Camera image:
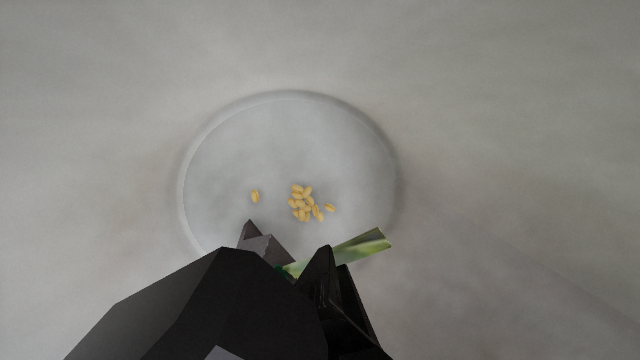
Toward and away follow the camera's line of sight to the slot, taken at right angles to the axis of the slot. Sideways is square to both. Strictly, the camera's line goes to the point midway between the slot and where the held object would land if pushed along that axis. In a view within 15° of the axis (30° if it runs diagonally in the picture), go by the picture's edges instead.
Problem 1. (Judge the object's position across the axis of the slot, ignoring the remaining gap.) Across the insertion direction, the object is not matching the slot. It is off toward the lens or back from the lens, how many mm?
Back from the lens, 9 mm.

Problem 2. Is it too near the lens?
No

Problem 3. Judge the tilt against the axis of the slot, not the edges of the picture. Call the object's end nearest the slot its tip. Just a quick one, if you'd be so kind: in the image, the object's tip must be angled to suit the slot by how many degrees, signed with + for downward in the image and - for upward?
-9°

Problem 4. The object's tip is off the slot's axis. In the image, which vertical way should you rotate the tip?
Up

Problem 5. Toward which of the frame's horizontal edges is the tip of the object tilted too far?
Toward the bottom edge

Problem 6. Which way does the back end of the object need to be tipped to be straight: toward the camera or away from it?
The back end needs to be tipped away from the camera.
